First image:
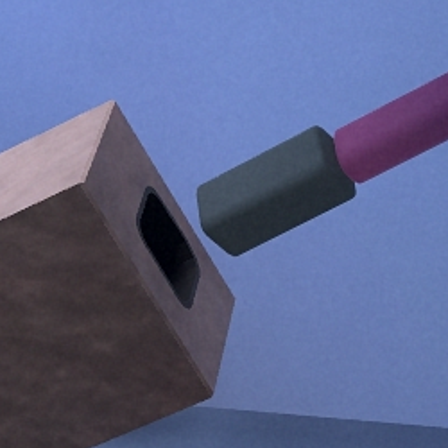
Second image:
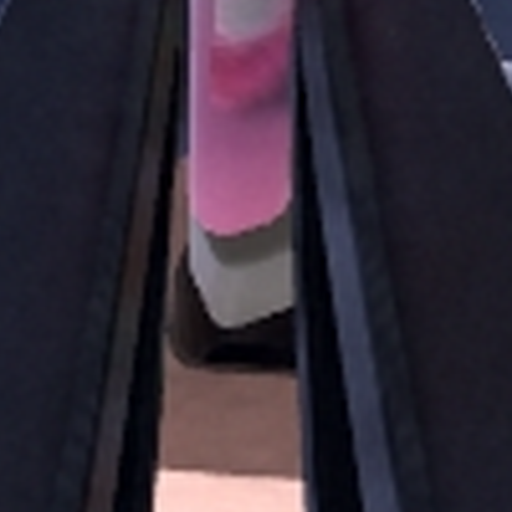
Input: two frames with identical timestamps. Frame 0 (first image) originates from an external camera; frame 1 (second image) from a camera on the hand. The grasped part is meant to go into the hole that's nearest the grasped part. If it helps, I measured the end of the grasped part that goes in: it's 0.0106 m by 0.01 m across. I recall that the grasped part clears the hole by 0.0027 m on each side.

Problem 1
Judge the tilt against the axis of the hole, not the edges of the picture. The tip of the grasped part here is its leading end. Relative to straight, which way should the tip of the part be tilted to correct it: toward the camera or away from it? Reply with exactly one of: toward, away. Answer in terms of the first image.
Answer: toward
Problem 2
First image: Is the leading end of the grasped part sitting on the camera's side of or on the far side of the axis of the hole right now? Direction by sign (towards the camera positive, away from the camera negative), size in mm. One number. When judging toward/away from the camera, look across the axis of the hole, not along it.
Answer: -0.5
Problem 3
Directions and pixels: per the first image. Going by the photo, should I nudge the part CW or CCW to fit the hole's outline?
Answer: Nudge it 27.4° CW.
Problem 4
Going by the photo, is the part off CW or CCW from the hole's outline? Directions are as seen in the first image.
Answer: It's off 27.4° CCW.
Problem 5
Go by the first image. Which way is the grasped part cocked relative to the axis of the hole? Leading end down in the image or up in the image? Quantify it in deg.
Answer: 2.9° down
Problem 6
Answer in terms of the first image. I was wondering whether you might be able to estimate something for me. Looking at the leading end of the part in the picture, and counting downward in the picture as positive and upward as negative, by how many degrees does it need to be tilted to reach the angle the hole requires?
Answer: -2.9°
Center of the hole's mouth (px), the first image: (168, 246)
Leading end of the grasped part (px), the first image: (213, 223)
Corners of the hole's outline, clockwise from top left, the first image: (151, 184), (199, 263), (186, 309), (137, 228)
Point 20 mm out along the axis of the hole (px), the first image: (282, 195)
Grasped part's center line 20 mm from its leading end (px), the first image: (323, 166)
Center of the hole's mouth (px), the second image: (253, 304)
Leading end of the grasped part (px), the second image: (246, 279)
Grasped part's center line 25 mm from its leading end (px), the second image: (253, 203)
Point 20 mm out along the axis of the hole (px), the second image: (248, 235)
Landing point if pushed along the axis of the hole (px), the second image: (248, 305)
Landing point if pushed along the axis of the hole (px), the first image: (168, 243)
